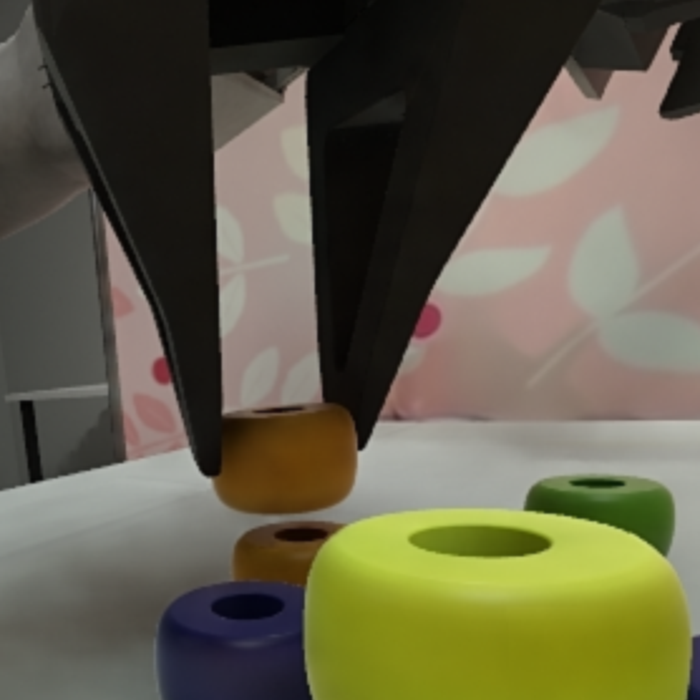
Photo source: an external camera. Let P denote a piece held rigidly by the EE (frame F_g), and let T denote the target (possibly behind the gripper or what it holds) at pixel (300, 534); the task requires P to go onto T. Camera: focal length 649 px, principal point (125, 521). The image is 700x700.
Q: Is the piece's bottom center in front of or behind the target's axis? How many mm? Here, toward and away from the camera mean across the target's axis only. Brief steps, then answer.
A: Bottom at (283, 501), target at (300, 534)
Gap along the axis ≈ 6.2 mm
Pushed straight on, it lands at (284, 531)
Its miss has a component of 3.5 px away from the viewer
Scale that way ≈ 1.28 px/mm
Offset = 3.5 / 1.28 = 2.7 mm
Answer: 2.7 mm behind
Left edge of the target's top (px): (237, 535)
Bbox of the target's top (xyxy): [238, 518, 367, 551]
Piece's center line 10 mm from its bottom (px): (281, 452)
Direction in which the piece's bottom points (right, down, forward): [0.11, 0.97, 0.24]
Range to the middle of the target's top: 13.5 cm
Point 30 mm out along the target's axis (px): (296, 381)
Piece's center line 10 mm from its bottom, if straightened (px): (281, 452)
